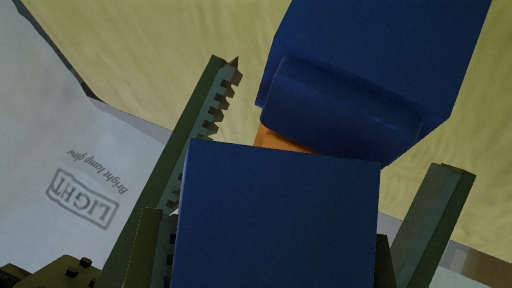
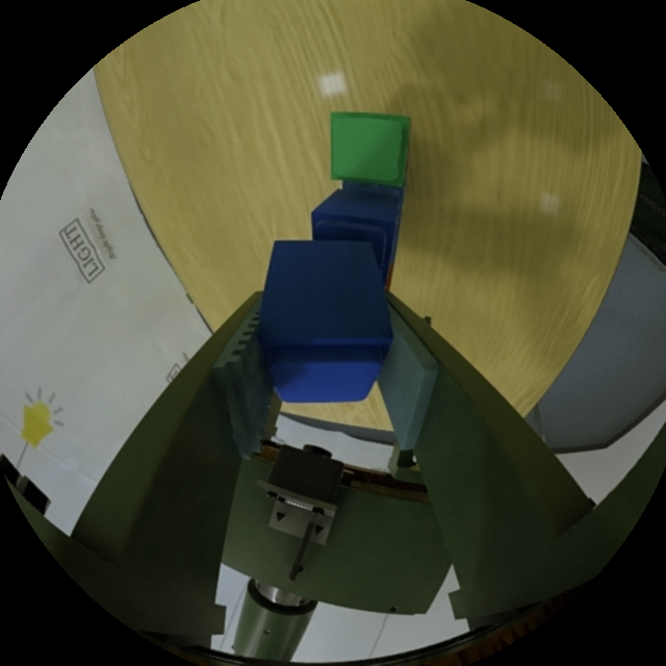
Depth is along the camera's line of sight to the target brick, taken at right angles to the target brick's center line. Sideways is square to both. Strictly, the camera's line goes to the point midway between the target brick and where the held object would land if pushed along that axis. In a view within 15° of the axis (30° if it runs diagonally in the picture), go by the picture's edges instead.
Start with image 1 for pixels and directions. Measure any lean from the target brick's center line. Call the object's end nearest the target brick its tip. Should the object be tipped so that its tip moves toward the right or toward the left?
Its tip should move toward the right.
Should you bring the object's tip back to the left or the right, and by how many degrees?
The right, 18°
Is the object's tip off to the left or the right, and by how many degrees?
The left, 18°
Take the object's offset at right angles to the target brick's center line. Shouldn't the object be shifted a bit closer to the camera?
Yes
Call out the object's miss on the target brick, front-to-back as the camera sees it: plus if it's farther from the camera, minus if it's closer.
+2.9 mm
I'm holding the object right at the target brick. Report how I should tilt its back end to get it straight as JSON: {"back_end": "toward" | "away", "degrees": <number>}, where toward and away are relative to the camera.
{"back_end": "toward", "degrees": 8}
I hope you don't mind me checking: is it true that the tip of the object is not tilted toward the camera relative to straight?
No
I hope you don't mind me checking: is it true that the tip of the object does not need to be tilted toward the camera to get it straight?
Yes
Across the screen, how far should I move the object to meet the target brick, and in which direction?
7.6 mm to the right
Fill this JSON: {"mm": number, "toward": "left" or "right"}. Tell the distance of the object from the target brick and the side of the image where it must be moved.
{"mm": 7.6, "toward": "right"}
